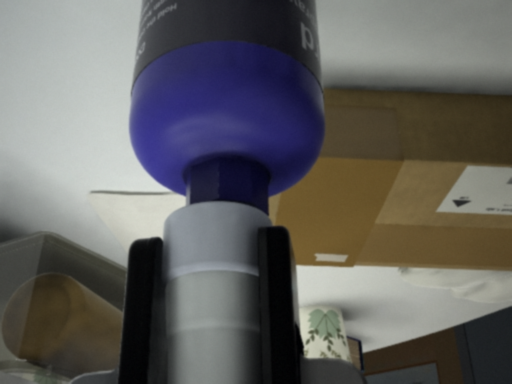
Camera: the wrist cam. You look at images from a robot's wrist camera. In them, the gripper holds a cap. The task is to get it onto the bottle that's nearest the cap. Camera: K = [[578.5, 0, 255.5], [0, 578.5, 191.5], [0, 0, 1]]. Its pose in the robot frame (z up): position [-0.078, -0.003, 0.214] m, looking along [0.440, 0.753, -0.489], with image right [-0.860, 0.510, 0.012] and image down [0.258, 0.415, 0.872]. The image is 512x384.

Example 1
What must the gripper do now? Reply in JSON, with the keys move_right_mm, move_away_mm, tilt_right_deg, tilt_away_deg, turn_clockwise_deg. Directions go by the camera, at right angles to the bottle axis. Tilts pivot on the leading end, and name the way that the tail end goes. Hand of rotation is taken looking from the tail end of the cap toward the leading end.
{"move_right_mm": 1.9, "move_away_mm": 0.4, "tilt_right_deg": -1, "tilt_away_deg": -1, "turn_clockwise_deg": 0}
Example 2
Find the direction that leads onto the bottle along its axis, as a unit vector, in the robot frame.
[0.00, 0.00, -1.00]
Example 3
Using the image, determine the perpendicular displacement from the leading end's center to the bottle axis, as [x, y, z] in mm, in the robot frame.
[-1.3, 1.4, 0.0]
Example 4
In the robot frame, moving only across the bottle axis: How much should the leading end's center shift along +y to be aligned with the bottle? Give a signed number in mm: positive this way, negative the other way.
1
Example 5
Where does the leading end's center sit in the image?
(218, 225)
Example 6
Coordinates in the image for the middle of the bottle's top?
(226, 219)
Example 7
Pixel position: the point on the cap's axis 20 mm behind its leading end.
(217, 310)
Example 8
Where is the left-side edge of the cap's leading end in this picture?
(163, 225)
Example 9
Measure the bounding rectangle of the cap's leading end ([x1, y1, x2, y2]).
[163, 200, 272, 246]
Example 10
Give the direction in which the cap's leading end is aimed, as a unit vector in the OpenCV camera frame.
[-0.02, -0.88, 0.47]
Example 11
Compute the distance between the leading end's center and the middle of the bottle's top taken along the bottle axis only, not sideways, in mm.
2
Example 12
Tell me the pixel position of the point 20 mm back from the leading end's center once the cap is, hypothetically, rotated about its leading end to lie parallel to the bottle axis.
(216, 309)
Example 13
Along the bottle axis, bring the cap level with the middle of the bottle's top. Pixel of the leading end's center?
(218, 218)
